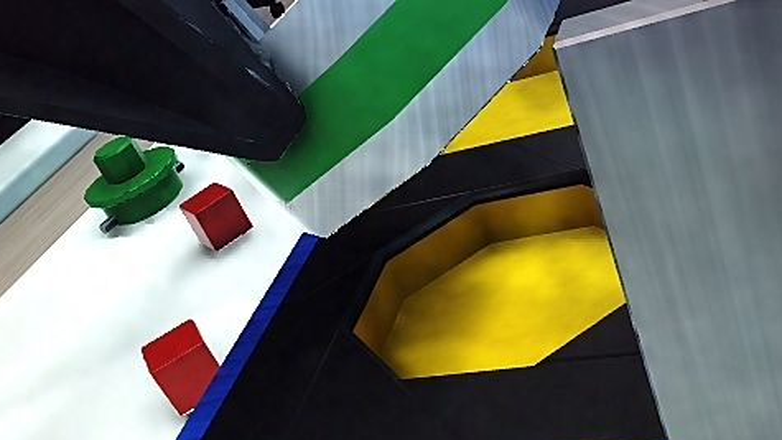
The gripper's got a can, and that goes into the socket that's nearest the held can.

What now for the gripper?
Swing the can's top 19 deg right and 11 deg to the near side, pivoting on its bottom. Move the can 2 mm right and 1 mm to the far side. Then slide it straight in.
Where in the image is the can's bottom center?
[424, 118]
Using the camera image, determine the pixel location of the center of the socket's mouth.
[497, 263]
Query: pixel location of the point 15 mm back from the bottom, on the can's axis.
[343, 24]
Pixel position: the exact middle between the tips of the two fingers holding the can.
[346, 54]
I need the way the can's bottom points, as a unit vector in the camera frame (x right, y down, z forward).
[0.67, 0.66, 0.33]
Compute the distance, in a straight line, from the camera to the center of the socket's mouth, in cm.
12.9 cm
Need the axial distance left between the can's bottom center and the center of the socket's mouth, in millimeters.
25 mm
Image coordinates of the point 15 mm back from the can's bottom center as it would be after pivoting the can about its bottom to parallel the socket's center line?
[379, 4]
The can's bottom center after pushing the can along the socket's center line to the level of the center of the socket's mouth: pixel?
[486, 273]
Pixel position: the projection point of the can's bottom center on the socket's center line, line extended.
[437, 108]
